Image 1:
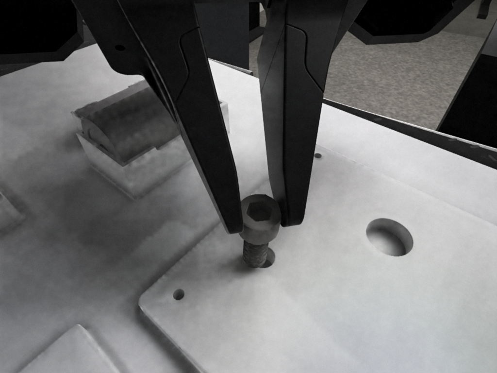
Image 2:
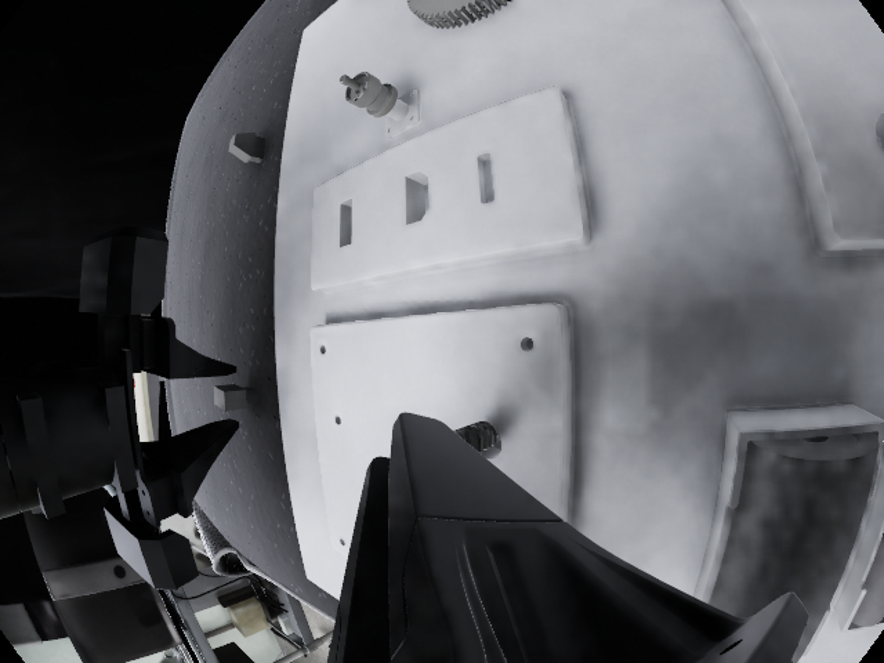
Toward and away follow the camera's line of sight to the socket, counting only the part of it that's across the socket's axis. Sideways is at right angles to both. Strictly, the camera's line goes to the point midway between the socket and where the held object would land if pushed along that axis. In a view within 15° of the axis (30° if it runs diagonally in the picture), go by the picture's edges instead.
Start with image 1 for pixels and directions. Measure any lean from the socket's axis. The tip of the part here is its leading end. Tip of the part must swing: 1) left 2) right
2

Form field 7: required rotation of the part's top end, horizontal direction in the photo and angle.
Left, 3°

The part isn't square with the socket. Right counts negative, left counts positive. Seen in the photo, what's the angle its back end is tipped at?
-3°

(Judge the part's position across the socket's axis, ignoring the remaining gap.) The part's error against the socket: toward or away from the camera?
Toward

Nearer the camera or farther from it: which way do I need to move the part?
Farther from it.

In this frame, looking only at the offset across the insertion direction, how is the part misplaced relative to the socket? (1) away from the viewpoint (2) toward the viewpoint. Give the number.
2

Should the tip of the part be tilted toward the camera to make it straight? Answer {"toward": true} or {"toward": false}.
{"toward": true}

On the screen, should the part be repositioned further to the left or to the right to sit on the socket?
It should be repositioned further to the right.
